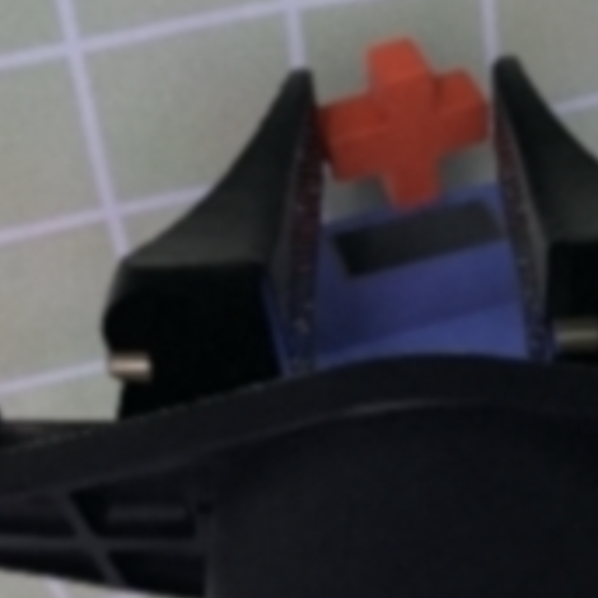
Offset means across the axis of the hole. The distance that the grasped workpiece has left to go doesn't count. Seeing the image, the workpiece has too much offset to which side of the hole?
The left
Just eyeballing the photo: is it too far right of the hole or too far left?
It's too far left.
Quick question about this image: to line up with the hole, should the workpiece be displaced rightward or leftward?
It should be displaced rightward.
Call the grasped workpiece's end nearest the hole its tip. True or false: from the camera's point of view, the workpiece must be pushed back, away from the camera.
False
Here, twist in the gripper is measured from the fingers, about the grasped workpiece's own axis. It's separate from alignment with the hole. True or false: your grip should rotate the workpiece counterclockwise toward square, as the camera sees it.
False
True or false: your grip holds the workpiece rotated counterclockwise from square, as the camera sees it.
True
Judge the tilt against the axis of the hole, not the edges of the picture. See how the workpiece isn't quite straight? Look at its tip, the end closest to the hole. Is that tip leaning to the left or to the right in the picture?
Right
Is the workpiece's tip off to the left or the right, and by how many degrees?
The right, 4°
